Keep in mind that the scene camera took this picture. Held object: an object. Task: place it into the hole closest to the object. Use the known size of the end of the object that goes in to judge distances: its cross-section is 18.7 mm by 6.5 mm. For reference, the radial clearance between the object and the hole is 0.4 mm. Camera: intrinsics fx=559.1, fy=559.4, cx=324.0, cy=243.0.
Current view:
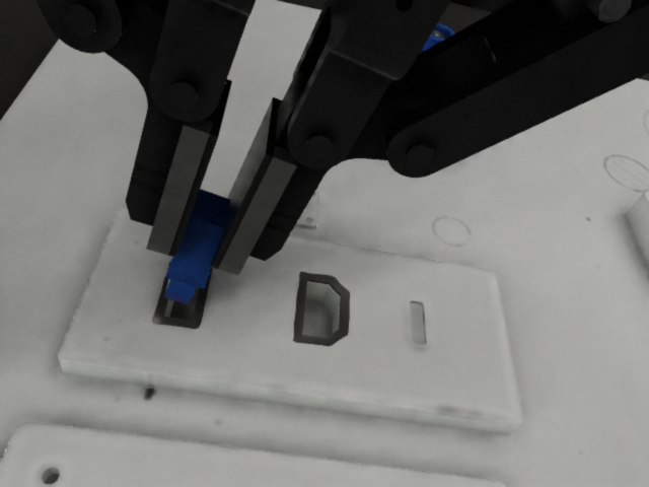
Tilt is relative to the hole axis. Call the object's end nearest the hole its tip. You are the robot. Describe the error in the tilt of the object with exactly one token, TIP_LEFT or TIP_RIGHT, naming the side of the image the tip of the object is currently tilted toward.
TIP_LEFT
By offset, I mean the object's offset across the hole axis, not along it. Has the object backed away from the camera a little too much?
Yes
